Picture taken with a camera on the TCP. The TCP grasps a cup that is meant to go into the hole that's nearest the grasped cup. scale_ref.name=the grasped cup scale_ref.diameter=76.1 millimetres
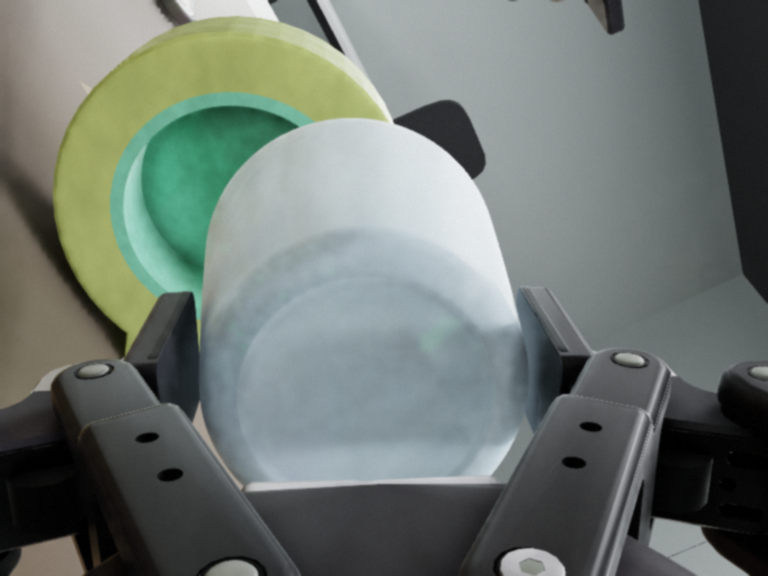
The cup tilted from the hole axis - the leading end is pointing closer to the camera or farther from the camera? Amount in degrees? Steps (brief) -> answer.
If it were straight, the cup would be seen about 23° from end-on
It's seen about 16° from end-on
Its rear end leans 23 - 16 = 7° closer to the camera, so its leading end points farther from the camera
Answer: farther, 7°
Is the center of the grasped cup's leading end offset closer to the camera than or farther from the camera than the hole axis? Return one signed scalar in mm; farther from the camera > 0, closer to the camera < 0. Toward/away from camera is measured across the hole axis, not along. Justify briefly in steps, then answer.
Leading end at (352, 264), hole at (237, 216)
Gap along the axis ≈ 86.6 mm
Pushed straight in, it lands at (341, 168)
Its miss has a component of 56.9 px closer to the camera
Scale that way ≈ 2.67 px/mm
Offset = 56.9 / 2.67 = 21.3 mm
Answer: -21.3
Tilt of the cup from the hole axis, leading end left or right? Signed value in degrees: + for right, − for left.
1
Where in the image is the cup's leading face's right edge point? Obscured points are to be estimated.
(494, 277)
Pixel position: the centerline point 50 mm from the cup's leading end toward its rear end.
(359, 332)
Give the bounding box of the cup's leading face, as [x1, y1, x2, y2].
[205, 117, 495, 396]
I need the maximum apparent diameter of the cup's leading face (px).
290 px
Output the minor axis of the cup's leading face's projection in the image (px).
277 px
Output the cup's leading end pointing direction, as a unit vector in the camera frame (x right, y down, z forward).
[-0.07, -0.31, 0.95]
